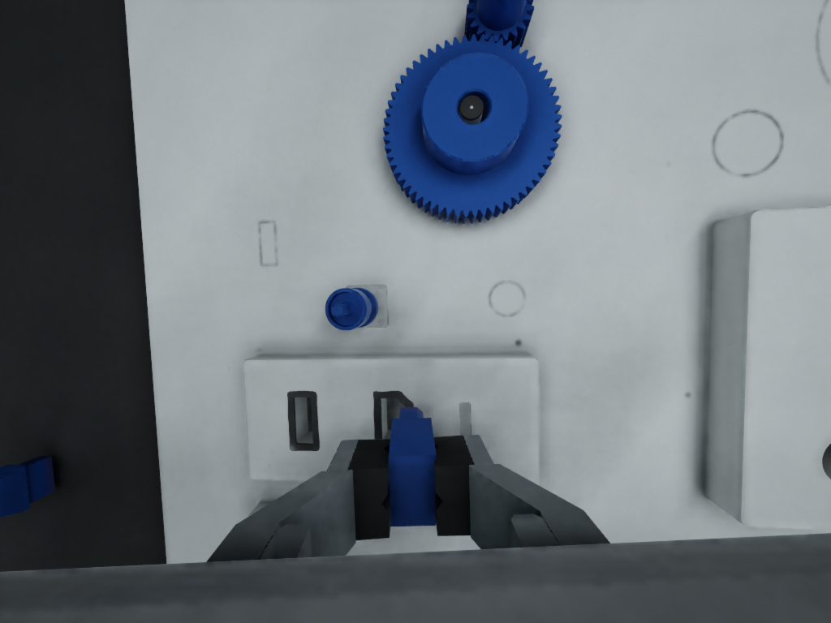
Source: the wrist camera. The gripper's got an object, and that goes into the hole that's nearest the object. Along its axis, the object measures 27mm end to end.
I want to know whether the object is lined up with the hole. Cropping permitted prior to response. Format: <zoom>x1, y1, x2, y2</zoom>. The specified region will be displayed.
<zoom>340, 370, 490, 520</zoom>
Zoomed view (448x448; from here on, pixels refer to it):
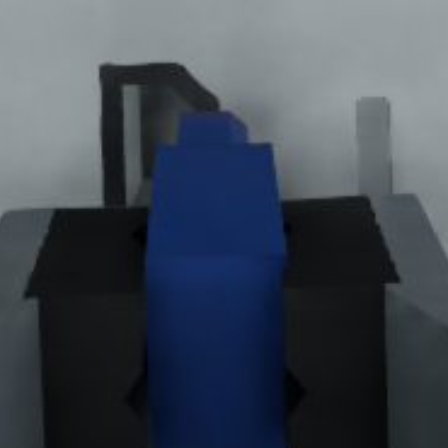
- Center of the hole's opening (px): (160, 154)
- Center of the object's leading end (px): (213, 175)
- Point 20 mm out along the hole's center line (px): (128, 239)
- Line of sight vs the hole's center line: 27°
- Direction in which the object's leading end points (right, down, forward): [-0.02, -0.19, 0.98]
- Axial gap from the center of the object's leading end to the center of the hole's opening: 9.0 mm
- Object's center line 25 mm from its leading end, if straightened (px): (183, 311)
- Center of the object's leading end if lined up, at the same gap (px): (147, 188)
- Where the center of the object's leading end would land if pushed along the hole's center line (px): (221, 142)
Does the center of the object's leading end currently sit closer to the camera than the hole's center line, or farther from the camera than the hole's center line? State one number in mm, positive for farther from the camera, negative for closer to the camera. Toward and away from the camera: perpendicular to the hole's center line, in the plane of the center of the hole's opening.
-4.1
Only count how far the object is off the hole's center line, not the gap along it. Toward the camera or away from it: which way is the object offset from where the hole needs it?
Toward
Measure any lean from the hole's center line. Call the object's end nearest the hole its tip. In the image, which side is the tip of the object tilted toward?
Left
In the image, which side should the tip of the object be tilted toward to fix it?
Right
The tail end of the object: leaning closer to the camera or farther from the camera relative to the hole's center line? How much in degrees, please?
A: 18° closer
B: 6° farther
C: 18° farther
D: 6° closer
B
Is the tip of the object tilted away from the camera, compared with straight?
No
